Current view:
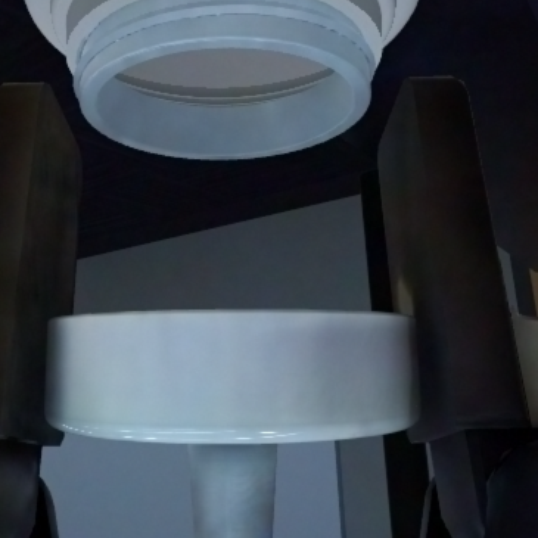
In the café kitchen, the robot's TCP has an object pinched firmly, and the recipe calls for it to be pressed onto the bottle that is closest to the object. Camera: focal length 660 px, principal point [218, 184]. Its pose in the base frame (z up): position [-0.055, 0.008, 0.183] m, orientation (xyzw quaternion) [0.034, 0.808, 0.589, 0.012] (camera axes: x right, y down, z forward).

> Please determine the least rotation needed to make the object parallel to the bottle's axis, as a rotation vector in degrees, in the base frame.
[4, -1, 0]
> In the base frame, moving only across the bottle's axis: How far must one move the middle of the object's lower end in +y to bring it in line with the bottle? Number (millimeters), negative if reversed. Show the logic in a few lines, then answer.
Move right ≈ -0.1 mm, along [-1.00, 0.05, 0.00]
Move away from the camera ≈ -3.7 mm, along [0.05, 1.00, 0.00]
y: -0.1 × 0.05 + -3.7 × 1.0 = -3.7 mm
So: -3.7
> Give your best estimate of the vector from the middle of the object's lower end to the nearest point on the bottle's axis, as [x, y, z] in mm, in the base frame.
[-0.1, -3.7, 0.0]
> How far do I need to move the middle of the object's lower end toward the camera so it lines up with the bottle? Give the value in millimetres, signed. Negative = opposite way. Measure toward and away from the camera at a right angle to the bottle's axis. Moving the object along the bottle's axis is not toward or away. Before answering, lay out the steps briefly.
Leading end at [230, 319], bottle at [225, 112]
Gap along the axis ≈ 23.7 mm
Pushed straight on, it lands at [225, 124]
Its miss has a component of 12.2 px away from the camera
Scale that way ≈ 3.31 px/mm
Offset = 12.2 / 3.31 = 3.7 mm
So: 3.7
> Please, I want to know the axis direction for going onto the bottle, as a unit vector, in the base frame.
[0.00, 0.00, -1.00]
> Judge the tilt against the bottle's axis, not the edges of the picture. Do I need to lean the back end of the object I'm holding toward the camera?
Yes.
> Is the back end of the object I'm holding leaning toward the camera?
No.
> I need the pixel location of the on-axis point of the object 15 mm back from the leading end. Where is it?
[232, 462]
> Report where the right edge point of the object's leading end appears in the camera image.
[409, 318]
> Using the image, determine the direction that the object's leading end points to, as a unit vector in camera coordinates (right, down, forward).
[-0.01, -0.97, 0.24]
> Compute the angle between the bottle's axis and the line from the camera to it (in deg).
66
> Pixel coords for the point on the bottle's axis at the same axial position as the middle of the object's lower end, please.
[230, 315]
